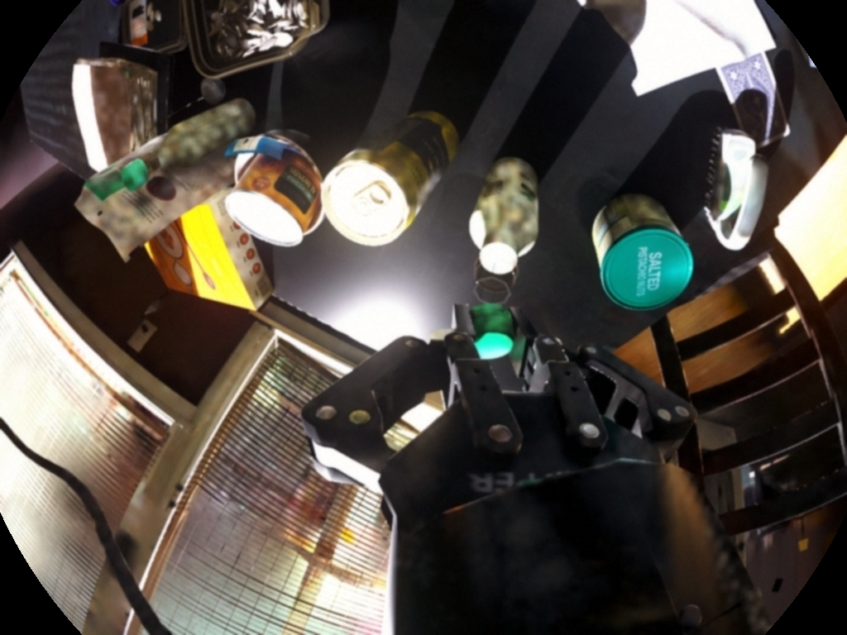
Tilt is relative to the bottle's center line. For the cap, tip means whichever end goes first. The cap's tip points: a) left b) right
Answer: a
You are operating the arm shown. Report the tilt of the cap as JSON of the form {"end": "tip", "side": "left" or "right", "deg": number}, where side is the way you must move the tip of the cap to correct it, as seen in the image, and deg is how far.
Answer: {"end": "tip", "side": "right", "deg": 13}
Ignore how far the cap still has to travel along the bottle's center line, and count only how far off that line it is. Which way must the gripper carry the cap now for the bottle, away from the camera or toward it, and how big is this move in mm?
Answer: Toward the camera, 10.8 mm.
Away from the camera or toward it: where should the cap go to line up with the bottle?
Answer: Toward it
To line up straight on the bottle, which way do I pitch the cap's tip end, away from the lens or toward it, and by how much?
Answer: Away from the lens, 4°
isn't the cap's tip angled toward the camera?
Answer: yes
